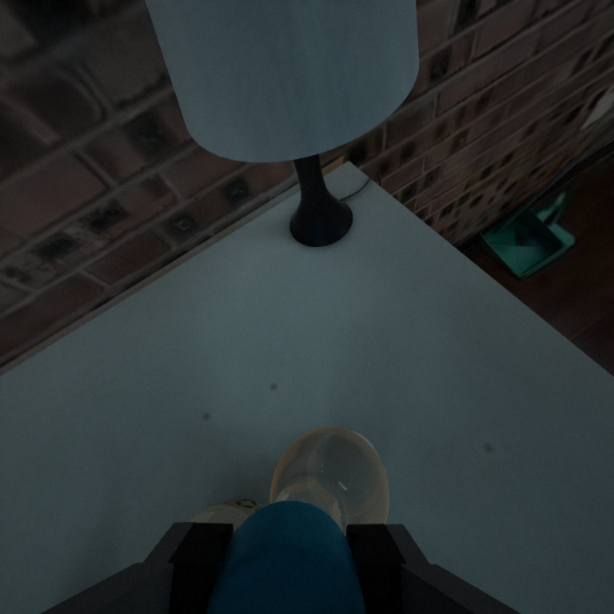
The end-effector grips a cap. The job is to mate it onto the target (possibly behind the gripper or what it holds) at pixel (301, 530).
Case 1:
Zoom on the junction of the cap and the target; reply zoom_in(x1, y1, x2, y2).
zoom_in(190, 424, 380, 614)
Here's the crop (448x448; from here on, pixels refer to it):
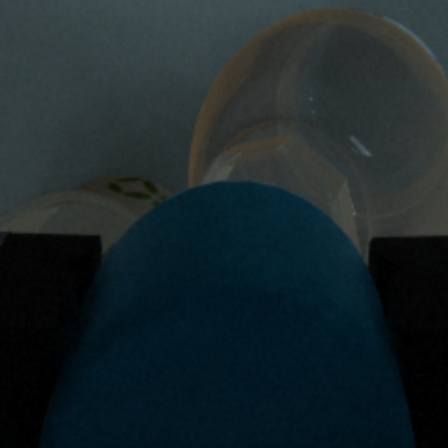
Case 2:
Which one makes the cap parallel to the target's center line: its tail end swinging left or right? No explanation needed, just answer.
Left
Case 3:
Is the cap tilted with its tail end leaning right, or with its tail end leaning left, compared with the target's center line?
Right
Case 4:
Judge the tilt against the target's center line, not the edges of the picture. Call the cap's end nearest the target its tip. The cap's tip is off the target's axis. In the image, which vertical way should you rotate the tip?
Down
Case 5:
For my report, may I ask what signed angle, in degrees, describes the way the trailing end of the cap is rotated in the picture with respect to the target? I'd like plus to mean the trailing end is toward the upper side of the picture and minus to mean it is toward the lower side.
-18°
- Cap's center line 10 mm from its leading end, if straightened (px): (202,385)
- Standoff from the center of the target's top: 26.4 mm
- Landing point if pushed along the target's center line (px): (282,255)
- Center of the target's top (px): (262,250)
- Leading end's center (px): (232,336)
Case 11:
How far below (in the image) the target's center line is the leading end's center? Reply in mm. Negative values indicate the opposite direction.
0.4
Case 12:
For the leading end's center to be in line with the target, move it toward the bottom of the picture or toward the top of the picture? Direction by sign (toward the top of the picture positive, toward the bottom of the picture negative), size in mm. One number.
0.4
